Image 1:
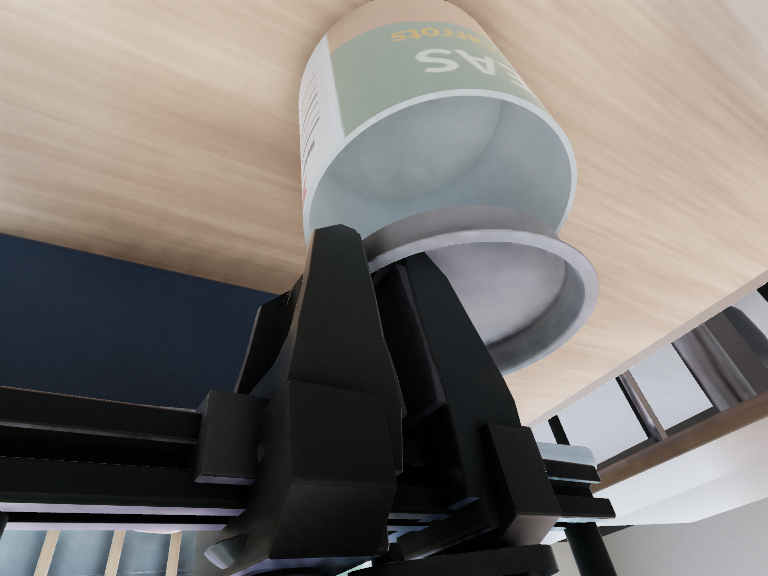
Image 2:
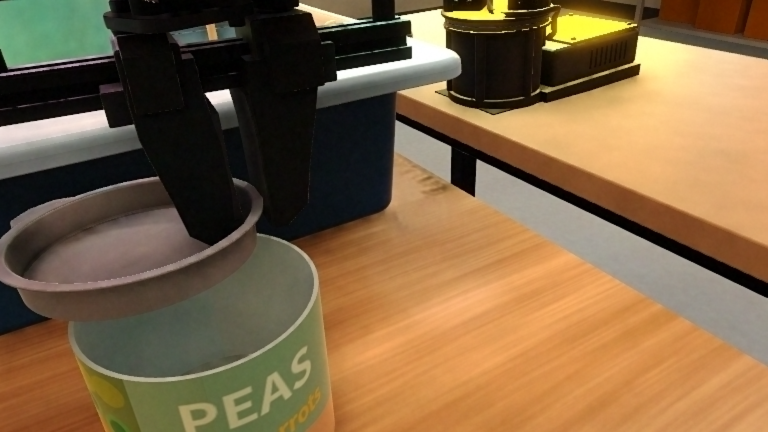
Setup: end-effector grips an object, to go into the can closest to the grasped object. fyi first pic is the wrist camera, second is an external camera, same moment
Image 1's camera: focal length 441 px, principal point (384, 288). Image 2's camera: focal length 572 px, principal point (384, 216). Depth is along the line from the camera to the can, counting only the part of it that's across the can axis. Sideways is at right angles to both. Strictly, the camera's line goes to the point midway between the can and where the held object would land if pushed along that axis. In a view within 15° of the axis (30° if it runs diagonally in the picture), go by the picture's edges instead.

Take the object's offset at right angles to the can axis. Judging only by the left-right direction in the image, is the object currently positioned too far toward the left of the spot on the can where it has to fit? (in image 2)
Yes

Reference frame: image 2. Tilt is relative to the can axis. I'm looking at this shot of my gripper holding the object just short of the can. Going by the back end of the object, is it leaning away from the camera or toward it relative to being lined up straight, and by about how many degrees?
Away from the camera, 4.5°

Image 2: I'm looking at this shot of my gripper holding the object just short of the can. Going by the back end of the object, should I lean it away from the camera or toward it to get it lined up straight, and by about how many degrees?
Toward the camera, 4.5°

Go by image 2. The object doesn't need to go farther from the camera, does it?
No, it doesn't.

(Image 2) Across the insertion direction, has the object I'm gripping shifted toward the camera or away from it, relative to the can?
It has shifted away from the camera.
